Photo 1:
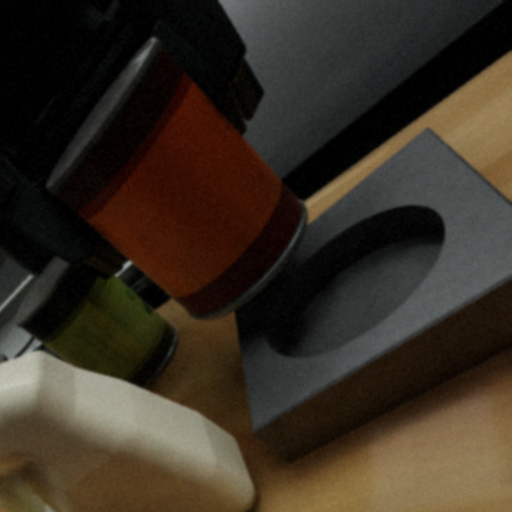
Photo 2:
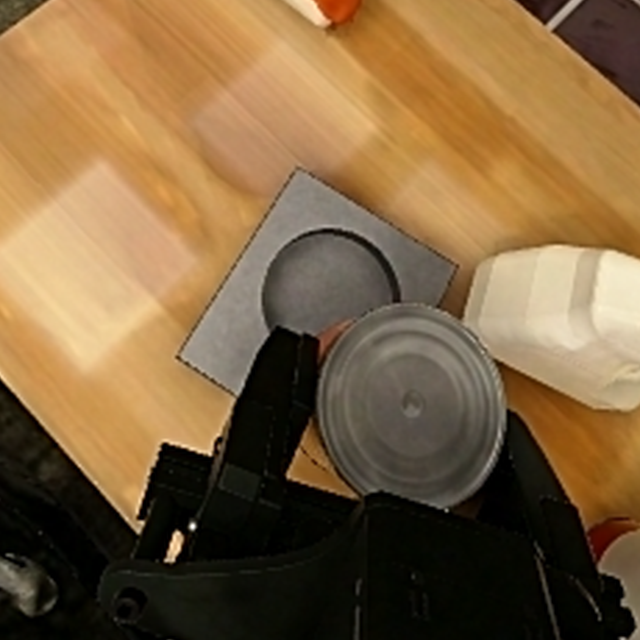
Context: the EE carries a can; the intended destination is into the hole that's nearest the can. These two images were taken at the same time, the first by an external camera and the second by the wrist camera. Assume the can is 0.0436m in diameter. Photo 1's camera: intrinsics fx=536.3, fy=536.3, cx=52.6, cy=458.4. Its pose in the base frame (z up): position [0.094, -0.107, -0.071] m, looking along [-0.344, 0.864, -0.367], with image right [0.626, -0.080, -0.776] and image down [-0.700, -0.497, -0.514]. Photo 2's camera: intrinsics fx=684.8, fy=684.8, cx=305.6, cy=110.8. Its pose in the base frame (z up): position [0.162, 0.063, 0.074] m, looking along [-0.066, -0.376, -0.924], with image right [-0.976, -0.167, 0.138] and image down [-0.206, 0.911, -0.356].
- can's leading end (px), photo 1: [244, 263]
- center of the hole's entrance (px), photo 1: [343, 282]
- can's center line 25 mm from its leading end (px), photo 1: [188, 208]
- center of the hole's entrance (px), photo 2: [332, 298]
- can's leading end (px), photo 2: [355, 397]
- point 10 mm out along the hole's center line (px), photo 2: [337, 295]
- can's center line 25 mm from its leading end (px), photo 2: [375, 399]
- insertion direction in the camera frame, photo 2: [-0.14, 0.36, 0.92]
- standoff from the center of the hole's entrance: 12 mm
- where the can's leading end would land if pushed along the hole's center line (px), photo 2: [347, 396]
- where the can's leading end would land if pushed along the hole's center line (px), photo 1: [269, 288]
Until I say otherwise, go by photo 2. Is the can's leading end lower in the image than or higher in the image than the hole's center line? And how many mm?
30 mm lower
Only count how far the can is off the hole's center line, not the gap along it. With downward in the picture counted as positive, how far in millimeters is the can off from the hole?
+30 mm
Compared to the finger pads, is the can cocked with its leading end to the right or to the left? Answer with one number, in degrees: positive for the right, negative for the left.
-1
